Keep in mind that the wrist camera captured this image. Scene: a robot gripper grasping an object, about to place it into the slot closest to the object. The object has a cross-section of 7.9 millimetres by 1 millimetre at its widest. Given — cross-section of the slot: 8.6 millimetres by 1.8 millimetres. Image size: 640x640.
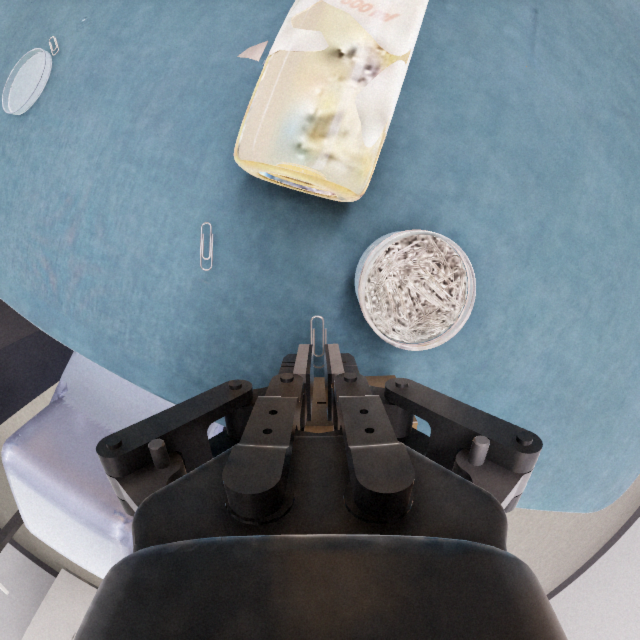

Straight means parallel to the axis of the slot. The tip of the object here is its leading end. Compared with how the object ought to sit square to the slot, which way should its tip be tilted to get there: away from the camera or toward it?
Toward it

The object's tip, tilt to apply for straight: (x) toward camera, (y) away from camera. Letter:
x

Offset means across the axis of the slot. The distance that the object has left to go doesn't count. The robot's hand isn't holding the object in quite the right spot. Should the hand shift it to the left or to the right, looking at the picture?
It should shift it to the right.

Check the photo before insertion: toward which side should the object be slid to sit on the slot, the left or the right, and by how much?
The right, 3 mm
